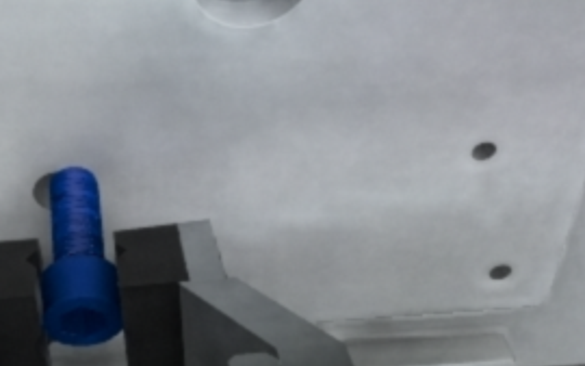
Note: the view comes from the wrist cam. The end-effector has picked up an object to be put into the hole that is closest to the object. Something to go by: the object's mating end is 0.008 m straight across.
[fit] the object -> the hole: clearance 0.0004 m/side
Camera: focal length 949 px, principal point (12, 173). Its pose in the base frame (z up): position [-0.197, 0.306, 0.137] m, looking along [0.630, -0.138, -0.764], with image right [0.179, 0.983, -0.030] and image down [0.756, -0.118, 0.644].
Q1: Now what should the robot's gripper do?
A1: Tilt the object's tail end 6° closer to the camera, pivoting on its leading end. Shift the object 2 mm left and 4 mm farther from the camera. Then slide it straight in.
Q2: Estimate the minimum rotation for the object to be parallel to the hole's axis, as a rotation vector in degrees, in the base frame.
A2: [1, -6, 0]
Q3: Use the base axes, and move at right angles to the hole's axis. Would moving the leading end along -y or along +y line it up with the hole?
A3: -y
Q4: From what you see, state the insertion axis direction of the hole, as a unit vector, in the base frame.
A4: [0.00, 0.00, -1.00]
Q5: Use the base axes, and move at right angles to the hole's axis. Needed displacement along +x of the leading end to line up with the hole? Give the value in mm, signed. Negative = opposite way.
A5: 4
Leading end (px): (73, 183)
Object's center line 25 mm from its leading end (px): (82, 305)
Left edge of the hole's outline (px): (33, 193)
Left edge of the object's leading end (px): (49, 184)
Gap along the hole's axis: 2 mm
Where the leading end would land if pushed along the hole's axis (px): (73, 174)
